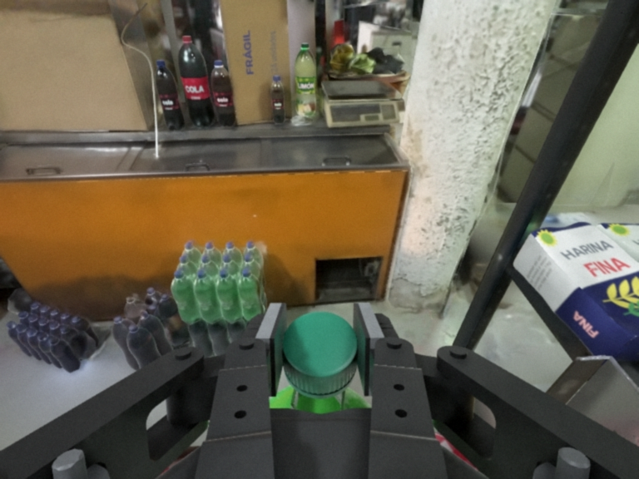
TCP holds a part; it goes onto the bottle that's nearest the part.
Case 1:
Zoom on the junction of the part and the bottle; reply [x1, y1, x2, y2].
[220, 310, 380, 470]
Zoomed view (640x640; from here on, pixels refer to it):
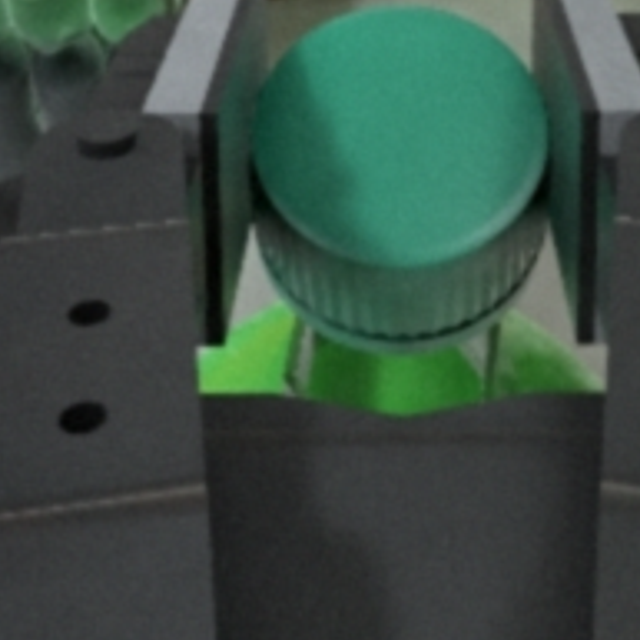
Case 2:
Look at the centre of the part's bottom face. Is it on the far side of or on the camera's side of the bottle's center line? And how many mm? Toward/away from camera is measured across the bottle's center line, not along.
3.0 mm to the far side
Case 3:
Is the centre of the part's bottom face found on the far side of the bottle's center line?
Yes
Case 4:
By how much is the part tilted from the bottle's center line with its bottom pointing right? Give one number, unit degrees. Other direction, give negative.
1
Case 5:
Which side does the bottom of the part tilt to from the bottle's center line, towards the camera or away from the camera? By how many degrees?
2° away
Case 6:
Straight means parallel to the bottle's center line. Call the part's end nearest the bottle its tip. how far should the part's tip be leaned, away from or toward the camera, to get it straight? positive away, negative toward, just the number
-2°
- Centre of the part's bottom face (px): x=400, y=208
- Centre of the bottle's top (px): x=393, y=349
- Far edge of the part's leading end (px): x=403, y=84
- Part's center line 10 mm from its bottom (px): x=400, y=156
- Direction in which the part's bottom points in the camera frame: [0.00, 0.77, 0.64]
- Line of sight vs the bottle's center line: 27°
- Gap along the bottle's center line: 23.9 mm
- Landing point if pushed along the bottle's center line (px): x=397, y=324
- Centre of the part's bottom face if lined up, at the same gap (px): x=396, y=234
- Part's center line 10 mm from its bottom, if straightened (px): x=401, y=153
